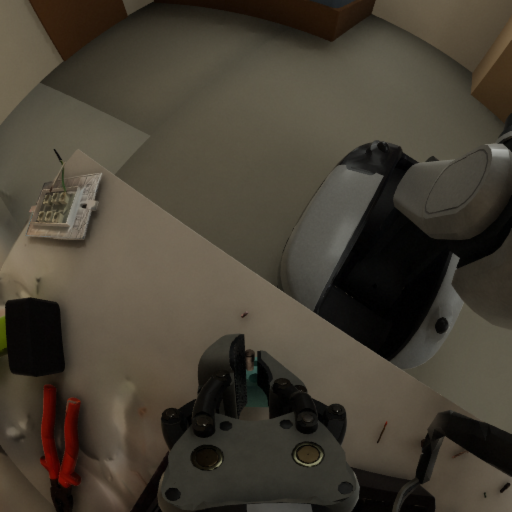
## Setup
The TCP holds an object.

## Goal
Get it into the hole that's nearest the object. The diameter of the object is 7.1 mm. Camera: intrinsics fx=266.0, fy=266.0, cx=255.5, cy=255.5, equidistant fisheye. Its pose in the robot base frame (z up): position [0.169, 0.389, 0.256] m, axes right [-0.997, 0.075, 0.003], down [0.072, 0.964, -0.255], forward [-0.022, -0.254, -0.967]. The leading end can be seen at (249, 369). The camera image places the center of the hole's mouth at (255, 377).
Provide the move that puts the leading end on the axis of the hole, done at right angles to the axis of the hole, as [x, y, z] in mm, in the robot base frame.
[-3.7, -0.1, -0.1]

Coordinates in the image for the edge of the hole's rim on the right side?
(263, 377)

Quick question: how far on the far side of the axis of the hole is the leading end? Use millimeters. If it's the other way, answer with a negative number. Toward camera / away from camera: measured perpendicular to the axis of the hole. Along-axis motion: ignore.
-0.1

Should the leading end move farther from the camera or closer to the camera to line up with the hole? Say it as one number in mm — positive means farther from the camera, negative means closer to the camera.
0.1

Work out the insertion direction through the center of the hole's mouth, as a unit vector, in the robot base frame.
[0.00, 0.87, -0.49]

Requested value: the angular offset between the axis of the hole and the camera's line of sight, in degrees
49

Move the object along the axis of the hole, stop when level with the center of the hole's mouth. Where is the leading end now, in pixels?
(250, 378)

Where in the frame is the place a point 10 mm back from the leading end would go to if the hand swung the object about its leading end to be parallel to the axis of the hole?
(248, 358)

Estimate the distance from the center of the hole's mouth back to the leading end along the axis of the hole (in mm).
9.1

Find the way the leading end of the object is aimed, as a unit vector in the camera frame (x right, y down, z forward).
[0.01, 0.97, 0.25]

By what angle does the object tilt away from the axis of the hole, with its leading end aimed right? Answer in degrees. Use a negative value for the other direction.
-3
